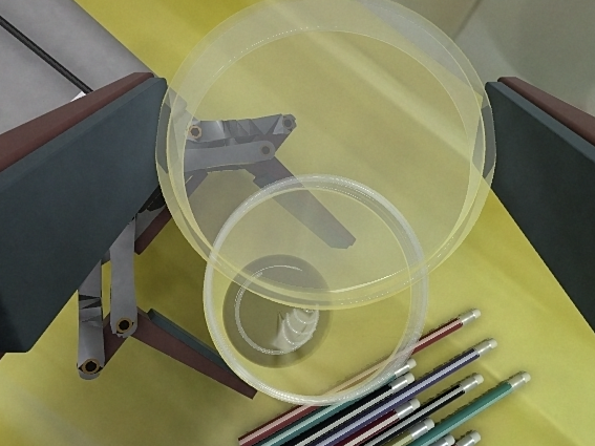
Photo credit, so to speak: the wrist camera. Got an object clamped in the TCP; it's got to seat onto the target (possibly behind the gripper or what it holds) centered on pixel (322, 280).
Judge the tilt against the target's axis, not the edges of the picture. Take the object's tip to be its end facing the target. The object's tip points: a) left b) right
b
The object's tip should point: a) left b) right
a
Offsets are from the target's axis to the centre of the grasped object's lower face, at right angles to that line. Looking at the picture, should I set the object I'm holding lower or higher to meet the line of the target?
lower
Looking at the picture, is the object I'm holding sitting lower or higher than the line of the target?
higher
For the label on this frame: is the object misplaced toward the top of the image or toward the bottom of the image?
Top
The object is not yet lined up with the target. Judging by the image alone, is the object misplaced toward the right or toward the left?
Toward the left
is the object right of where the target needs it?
no
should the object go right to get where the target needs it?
yes
